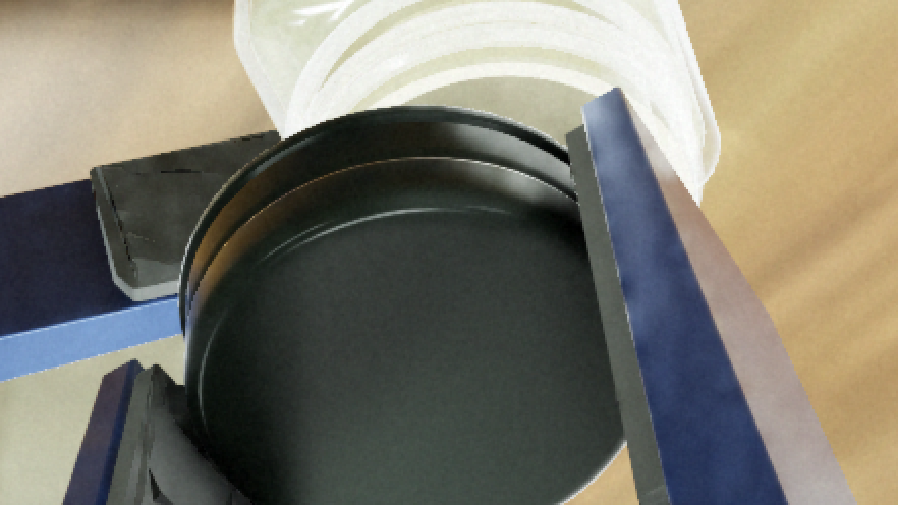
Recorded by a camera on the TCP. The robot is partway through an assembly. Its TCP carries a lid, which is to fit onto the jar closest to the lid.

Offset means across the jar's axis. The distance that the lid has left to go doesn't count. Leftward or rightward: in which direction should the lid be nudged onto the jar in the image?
Rightward
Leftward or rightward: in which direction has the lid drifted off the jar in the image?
Leftward
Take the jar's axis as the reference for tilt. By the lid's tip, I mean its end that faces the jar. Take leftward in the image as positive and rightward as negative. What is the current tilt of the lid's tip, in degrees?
2°
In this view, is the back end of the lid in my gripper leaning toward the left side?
No
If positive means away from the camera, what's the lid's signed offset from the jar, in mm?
+4.7 mm
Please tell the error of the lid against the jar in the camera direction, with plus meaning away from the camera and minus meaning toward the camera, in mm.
+4.7 mm
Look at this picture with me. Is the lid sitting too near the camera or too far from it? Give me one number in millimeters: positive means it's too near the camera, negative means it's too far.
-4.7 mm
